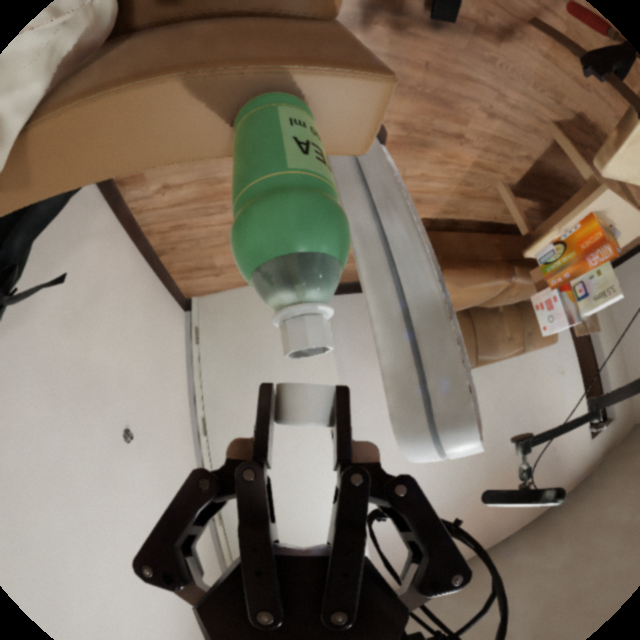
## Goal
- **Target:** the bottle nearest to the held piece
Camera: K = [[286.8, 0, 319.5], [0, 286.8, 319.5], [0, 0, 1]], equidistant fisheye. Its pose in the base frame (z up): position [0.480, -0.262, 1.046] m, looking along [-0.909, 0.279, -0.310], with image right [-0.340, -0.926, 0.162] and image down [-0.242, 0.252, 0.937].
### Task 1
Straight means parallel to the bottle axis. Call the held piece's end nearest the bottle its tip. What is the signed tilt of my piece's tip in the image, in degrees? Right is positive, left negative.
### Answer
12°

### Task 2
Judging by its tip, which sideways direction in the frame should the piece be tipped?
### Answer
Left

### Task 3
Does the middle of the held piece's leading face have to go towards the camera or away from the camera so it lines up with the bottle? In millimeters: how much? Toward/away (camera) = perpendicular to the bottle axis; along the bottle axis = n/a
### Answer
Hard to tell from this view: probably between 3 mm towards and 7 mm away. I'd look again from closer, or from another side.

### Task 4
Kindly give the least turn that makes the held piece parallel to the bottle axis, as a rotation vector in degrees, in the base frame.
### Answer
[11, -5, 0]

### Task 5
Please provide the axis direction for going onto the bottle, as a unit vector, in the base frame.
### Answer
[0.00, 0.00, -1.00]

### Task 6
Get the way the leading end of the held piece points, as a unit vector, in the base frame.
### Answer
[-0.08, -0.19, -0.98]

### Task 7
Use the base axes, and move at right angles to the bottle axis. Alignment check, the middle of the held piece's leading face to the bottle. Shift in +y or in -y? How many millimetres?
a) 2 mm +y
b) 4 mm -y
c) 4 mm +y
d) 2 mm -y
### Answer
b

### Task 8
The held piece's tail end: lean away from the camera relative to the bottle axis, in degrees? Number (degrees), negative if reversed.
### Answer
-1

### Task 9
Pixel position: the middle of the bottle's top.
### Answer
(309, 352)

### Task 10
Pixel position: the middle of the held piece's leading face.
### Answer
(307, 386)

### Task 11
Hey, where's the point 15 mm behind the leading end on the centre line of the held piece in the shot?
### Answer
(305, 417)

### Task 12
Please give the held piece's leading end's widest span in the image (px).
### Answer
62 px

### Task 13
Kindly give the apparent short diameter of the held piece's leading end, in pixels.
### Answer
6 px

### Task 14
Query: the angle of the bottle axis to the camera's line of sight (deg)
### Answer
78 degrees

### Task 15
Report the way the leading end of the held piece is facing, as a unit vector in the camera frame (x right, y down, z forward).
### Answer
[0.04, -0.94, 0.33]

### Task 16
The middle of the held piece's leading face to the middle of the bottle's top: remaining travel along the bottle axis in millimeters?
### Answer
16 mm

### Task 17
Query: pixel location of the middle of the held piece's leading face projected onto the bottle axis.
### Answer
(314, 385)

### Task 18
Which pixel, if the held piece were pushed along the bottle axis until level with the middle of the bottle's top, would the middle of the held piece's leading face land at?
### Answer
(302, 354)
